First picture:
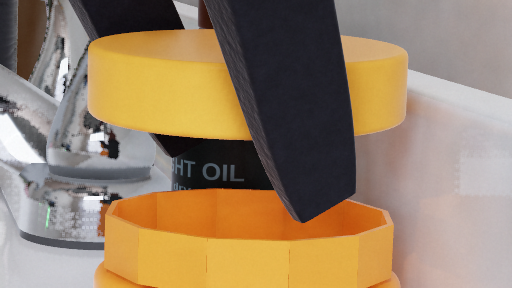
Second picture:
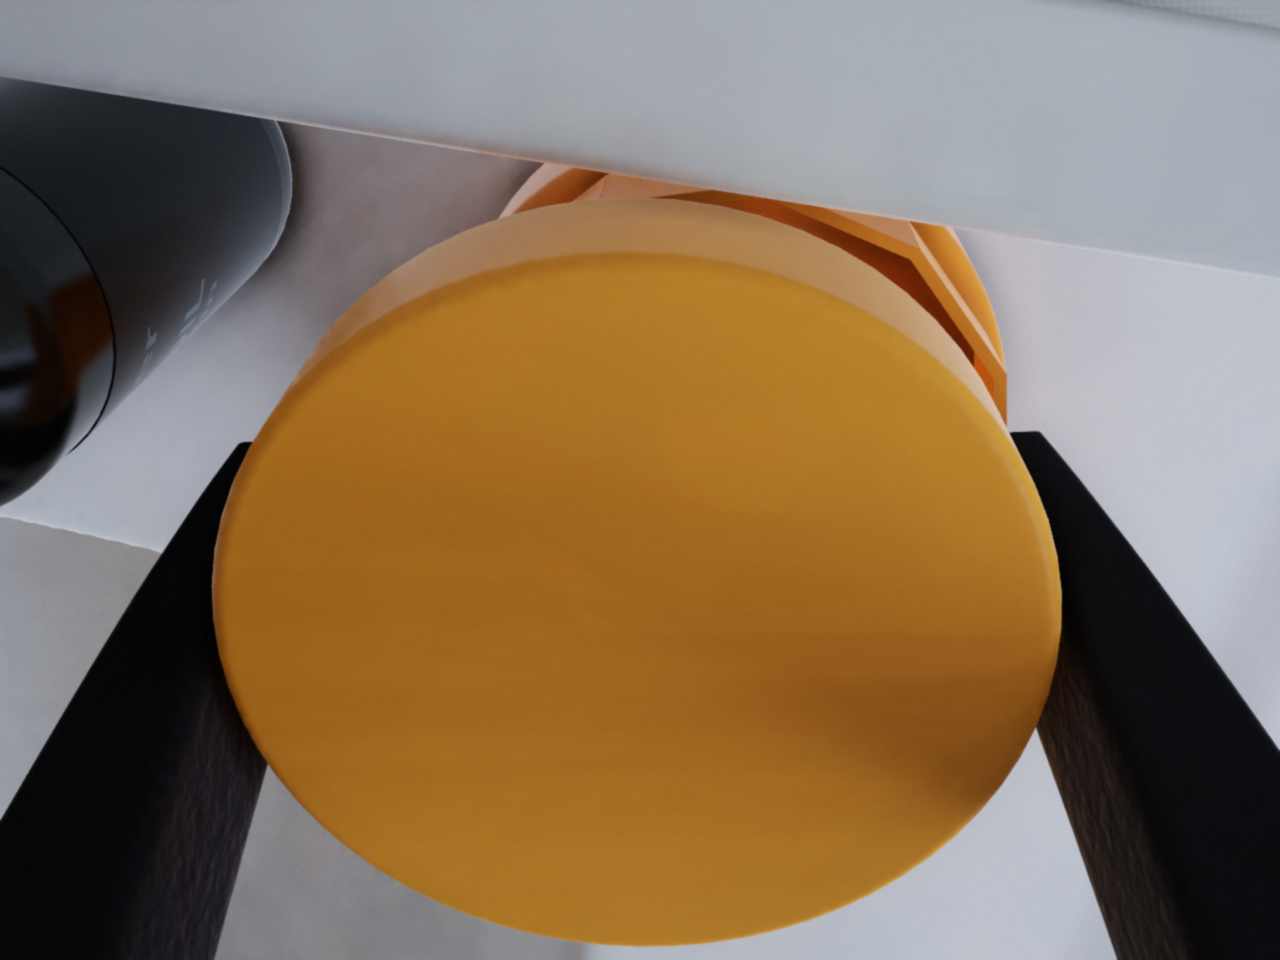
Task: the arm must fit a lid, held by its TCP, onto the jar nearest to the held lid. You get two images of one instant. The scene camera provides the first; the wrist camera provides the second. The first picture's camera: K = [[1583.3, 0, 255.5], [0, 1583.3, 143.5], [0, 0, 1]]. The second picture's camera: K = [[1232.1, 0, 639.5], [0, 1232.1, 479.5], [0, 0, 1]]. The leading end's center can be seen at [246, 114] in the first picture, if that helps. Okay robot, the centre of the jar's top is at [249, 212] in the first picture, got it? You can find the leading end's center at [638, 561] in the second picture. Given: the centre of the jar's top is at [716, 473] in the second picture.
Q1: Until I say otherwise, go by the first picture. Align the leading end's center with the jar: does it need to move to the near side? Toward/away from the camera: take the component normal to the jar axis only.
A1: Yes
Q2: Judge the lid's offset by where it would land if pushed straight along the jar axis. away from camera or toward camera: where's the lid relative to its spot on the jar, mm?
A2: away from camera, 7 mm
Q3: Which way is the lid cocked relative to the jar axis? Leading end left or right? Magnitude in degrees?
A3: Right, 1 degree
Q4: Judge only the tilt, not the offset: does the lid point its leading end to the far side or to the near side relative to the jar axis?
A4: Far side
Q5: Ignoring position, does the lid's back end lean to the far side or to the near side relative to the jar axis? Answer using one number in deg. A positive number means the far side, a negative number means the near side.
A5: -2
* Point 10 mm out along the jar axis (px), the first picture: [251, 169]
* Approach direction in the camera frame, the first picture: [-0.04, 0.99, 0.14]
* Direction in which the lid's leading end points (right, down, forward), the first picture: [-0.03, 0.98, 0.17]
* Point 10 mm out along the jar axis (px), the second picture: [715, 516]
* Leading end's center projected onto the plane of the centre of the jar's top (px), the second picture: [650, 461]
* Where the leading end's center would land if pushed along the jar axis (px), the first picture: [243, 206]
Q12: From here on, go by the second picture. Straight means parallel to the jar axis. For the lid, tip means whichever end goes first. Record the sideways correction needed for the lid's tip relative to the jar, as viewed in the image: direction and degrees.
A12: Right, 2°
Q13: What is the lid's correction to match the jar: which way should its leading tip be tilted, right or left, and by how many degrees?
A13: Right, 2 degrees
